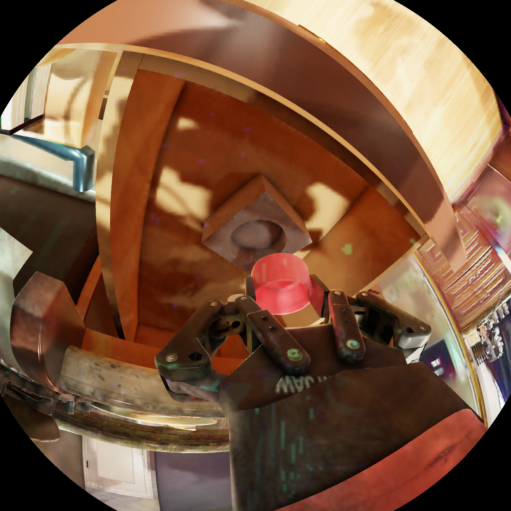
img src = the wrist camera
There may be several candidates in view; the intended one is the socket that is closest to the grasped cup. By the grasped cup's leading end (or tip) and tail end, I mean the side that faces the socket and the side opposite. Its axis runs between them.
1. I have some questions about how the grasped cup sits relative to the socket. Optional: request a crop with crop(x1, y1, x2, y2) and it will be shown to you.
crop(140, 170, 310, 340)
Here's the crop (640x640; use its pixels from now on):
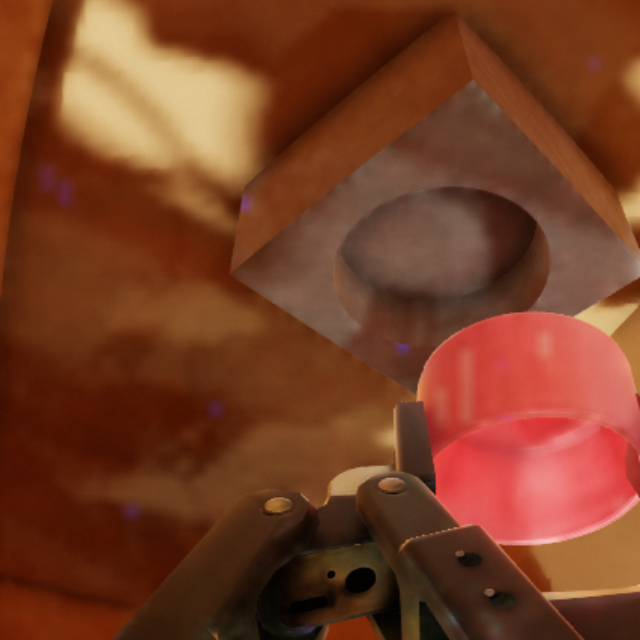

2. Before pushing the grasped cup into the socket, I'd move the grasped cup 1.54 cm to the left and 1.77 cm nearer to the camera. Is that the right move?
Not yet. Swing the grasped cup's tail end 5° to the right and 4° further from the camera, pivoting on its leading end. Then make that move, and slide it straight in.

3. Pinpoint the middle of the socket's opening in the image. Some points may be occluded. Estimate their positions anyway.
[442, 274]

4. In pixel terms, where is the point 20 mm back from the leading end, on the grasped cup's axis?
[530, 447]

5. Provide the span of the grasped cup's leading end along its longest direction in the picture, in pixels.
203 px

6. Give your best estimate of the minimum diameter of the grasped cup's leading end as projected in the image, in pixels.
136 px

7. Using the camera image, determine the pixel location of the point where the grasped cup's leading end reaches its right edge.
[625, 371]

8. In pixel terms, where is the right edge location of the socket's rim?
[550, 255]

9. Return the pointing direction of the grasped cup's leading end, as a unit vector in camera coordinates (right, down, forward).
[0.01, -0.69, 0.72]

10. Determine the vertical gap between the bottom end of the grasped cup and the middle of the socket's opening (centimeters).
2.45 cm

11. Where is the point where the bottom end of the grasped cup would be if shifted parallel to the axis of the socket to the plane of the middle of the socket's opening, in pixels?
[509, 311]
